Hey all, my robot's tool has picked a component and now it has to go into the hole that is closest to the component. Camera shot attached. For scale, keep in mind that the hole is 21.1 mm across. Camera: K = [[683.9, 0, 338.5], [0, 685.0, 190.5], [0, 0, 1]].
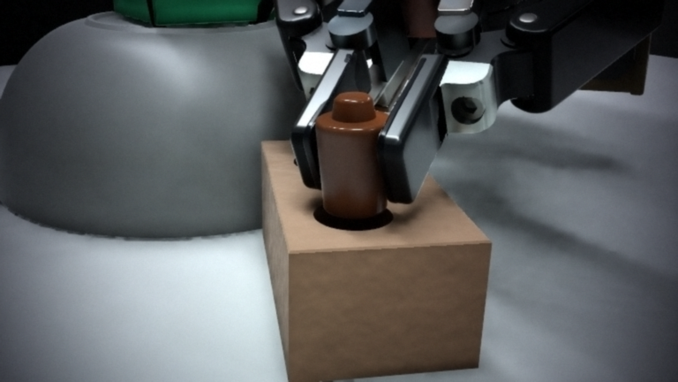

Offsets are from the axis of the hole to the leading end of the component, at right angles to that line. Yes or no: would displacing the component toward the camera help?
Yes

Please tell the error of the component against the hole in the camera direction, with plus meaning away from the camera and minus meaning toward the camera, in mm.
+1.9 mm

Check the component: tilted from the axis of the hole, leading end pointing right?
yes

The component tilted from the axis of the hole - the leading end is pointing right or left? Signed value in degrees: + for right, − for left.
+3

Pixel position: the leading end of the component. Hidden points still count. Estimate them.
[355, 206]

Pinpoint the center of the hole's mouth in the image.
[353, 214]

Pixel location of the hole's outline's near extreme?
[352, 230]

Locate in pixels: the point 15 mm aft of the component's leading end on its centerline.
[354, 152]

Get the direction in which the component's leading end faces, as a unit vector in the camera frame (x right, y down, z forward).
[0.03, 0.93, 0.37]

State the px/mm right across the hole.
3.8

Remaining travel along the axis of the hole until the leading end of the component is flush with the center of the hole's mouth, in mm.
1.7 mm

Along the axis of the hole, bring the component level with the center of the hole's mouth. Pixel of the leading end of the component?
[355, 212]

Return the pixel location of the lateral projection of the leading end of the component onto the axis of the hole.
[353, 208]
